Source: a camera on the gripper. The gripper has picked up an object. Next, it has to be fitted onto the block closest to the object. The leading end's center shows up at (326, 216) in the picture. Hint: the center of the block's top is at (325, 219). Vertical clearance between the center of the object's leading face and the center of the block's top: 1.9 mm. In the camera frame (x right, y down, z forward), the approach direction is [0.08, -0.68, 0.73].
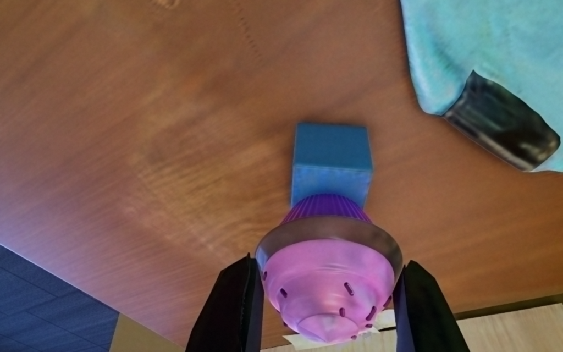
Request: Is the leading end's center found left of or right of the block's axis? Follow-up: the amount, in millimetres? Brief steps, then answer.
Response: Leading end at (326, 216), block at (325, 219)
Gap along the axis ≈ 1.9 mm
Pushed straight on, it lands at (326, 213)
Its miss has a component of 0.7 px right
Scale that way ≈ 2.36 px/mm
Offset = 0.7 / 2.36 = 0.3 mm
Answer: right, 0.3 mm
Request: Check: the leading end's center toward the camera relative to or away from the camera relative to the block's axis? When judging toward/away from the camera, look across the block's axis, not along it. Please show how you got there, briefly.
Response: Leading end at (326, 216), block at (325, 219)
Gap along the axis ≈ 1.9 mm
Pushed straight on, it lands at (326, 213)
Its miss has a component of 6.0 px toward the camera
Scale that way ≈ 1.54 px/mm
Offset = 6.0 / 1.54 = 3.9 mm
Answer: toward
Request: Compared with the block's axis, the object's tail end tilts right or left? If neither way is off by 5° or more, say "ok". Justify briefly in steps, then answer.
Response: Leading end at (326, 216)
50 mm back along its center line: (328, 335)
If it were straight, that would be at (326, 336)
The difference has a component of 1.3 px right
At about 3.18 px/mm, that's 1.3 / 3.18 = 0.4 mm
Its tail end leans asin(0.4 / 50) = 0° that way
Answer: ok
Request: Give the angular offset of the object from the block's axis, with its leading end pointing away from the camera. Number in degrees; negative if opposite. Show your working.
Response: Leading end at (326, 216)
50 mm back along its center line: (328, 335)
If it were straight, that would be at (326, 336)
The difference has a component of 1.0 px toward the camera
At about 1.36 px/mm, that's 1.0 / 1.36 = 0.7 mm
Its tail end leans asin(0.7 / 50) = 1° that way, so its leading end points away from the camera
Answer: 1
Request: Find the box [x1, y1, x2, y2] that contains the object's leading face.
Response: [290, 190, 363, 239]
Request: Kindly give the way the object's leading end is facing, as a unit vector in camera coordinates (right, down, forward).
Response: [0.08, -0.67, 0.74]
